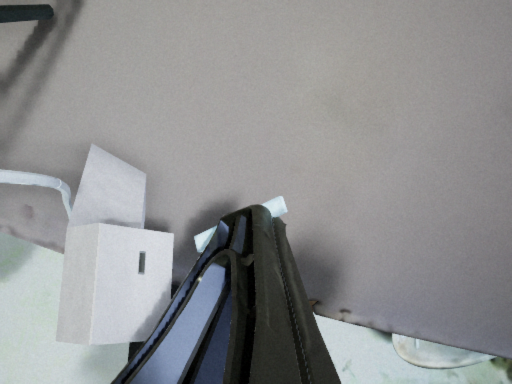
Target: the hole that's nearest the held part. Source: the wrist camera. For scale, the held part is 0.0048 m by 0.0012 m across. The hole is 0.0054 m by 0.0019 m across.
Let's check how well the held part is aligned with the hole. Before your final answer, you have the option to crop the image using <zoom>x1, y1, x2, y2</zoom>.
<zoom>120, 200, 220, 300</zoom>
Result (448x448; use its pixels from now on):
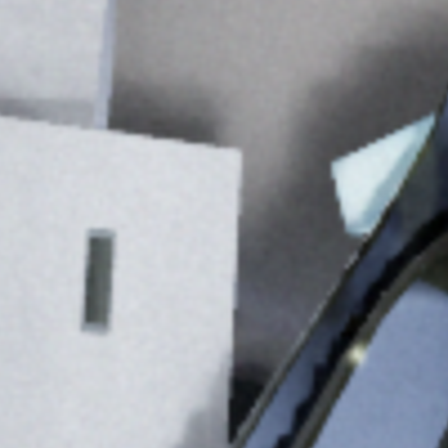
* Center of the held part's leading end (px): (344, 199)
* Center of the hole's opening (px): (98, 281)
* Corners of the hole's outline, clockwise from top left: (89, 236), (113, 239), (108, 325), (83, 323)
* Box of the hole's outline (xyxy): [83, 236, 113, 325]
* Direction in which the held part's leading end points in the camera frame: [-0.74, 0.38, 0.56]
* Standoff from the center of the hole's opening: 14.0 mm
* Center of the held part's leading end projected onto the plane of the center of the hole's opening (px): (198, 213)
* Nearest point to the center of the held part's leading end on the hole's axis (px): (246, 271)

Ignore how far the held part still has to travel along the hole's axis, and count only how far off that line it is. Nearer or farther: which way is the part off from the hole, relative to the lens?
Farther

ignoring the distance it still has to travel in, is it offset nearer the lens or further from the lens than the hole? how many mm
further from the lens, 8.3 mm

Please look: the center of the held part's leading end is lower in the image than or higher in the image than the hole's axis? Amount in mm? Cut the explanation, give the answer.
Higher, 3.8 mm

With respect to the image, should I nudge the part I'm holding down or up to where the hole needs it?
down

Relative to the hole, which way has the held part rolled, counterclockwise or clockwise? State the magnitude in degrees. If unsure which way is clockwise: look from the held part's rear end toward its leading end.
Counterclockwise, 4 degrees

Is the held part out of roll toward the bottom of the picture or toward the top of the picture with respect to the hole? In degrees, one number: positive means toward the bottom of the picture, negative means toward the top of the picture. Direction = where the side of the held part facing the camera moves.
+4
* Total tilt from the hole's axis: 15 degrees
